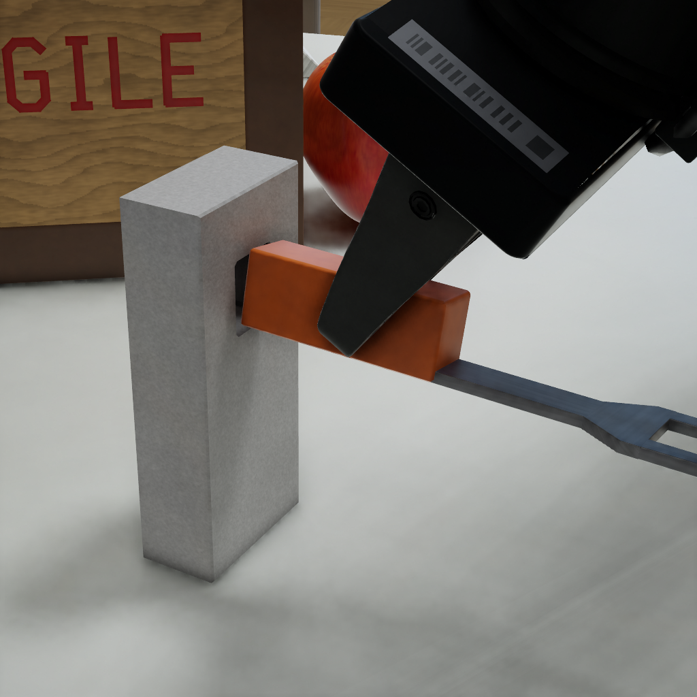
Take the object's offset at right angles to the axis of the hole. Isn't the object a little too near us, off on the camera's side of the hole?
Yes

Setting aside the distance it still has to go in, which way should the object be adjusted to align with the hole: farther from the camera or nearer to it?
Farther

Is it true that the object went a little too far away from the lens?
No

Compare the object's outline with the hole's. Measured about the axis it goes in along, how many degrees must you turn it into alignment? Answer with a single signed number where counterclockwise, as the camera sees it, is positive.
+12 degrees

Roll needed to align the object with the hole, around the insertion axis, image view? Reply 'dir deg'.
ccw 12

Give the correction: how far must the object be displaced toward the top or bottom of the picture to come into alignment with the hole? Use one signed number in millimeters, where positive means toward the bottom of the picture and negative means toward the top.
+2 mm

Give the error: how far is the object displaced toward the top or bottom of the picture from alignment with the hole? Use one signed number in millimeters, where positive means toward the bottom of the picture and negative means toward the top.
-2 mm

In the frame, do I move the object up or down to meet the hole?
down
